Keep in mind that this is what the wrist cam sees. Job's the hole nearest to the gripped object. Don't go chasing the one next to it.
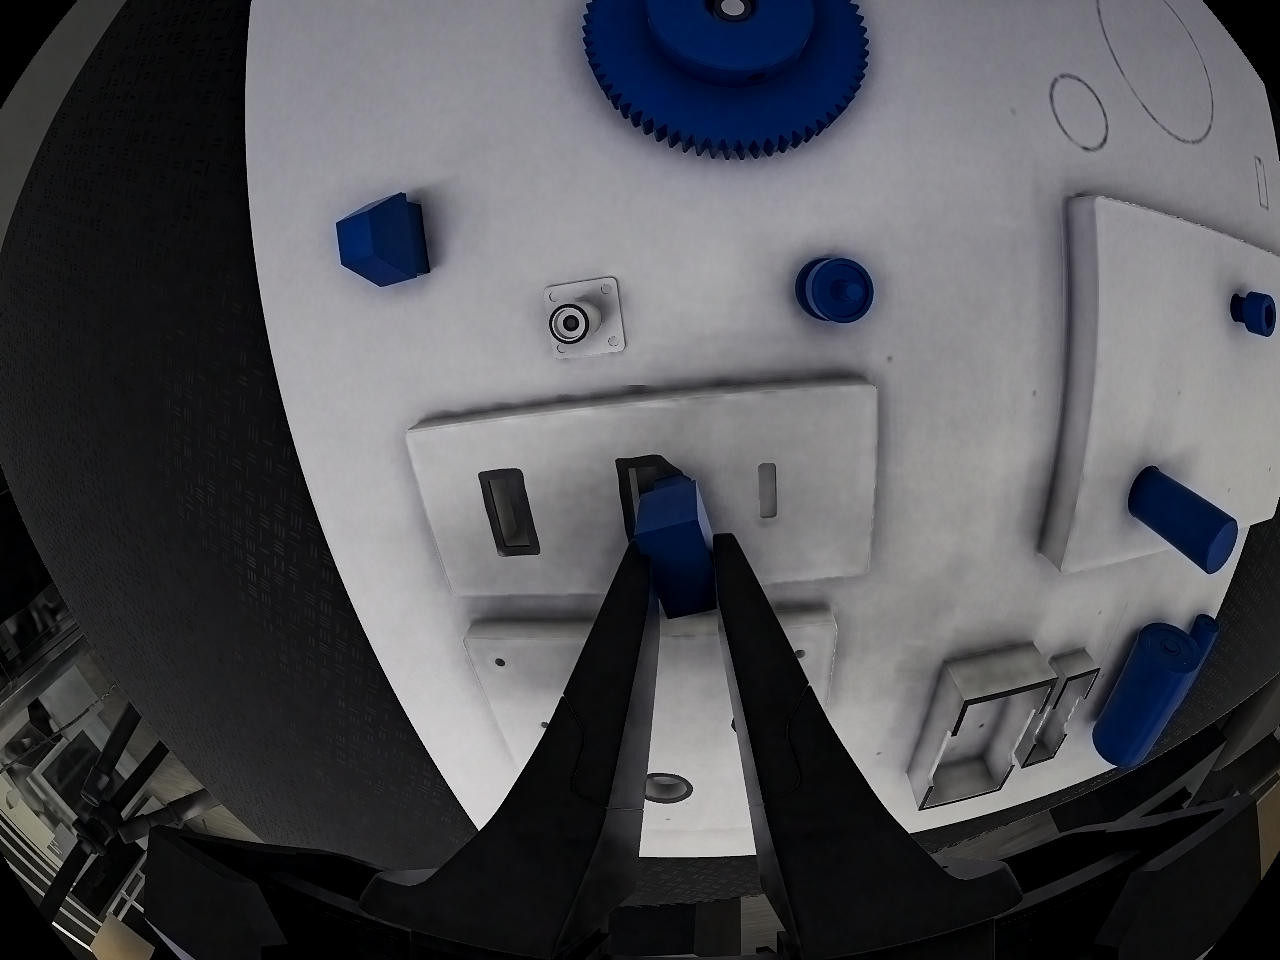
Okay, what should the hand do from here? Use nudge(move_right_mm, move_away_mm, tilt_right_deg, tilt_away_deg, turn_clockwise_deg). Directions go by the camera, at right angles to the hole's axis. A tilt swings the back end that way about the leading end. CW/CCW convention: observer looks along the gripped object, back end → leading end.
nudge(-6.9, 1.2, -2, -3, 0)
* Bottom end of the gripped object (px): (682, 506)
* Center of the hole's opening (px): (653, 502)
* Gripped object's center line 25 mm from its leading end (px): (681, 568)
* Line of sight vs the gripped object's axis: 29°
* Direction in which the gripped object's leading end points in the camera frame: [0.07, -0.43, 0.90]
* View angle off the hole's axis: 25°
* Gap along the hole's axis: 3 mm
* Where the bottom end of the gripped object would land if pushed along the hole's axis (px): (682, 501)
